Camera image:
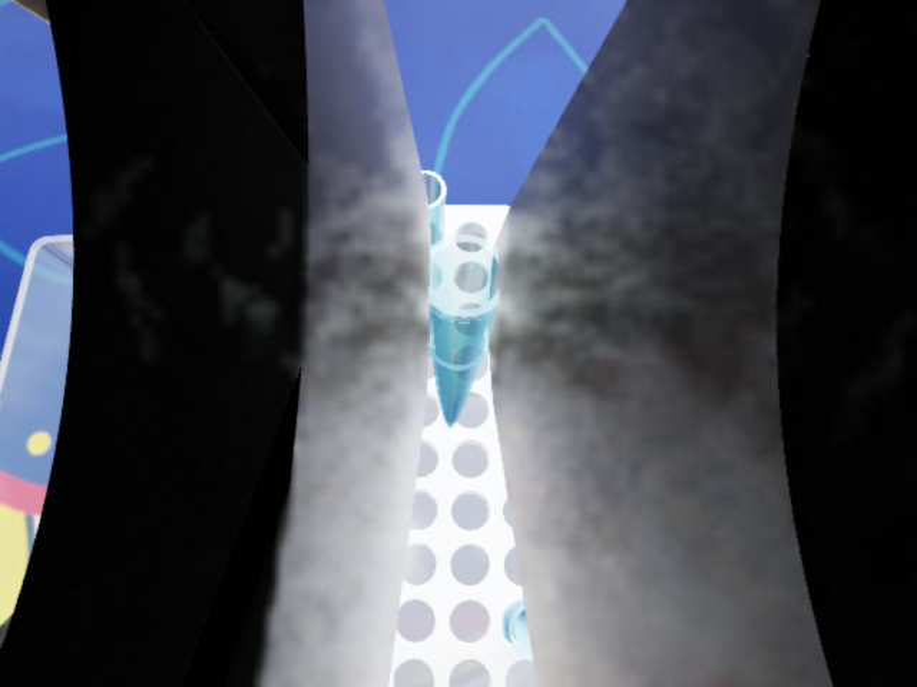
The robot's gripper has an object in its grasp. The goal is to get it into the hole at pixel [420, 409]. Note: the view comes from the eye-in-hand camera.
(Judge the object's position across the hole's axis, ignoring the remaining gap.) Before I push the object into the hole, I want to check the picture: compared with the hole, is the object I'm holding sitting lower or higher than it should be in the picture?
lower

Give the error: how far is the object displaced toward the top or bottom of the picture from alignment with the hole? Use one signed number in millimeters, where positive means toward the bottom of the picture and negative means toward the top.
+4.0 mm

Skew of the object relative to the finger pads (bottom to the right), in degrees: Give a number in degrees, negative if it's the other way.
0

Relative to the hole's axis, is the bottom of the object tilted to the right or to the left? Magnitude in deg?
Left, 1°

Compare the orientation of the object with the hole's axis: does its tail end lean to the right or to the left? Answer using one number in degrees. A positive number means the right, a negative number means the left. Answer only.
1

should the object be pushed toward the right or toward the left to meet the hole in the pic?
toward the left

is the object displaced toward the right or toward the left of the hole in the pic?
toward the right

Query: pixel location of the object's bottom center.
[450, 425]

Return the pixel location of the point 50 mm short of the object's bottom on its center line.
[457, 344]

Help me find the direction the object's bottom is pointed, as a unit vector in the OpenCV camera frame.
[-0.03, 0.34, 0.94]

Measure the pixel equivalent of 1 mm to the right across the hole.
4.7

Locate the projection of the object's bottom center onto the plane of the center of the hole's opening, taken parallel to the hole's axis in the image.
[450, 428]

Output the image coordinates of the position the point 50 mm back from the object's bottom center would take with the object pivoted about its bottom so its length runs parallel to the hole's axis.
[450, 344]
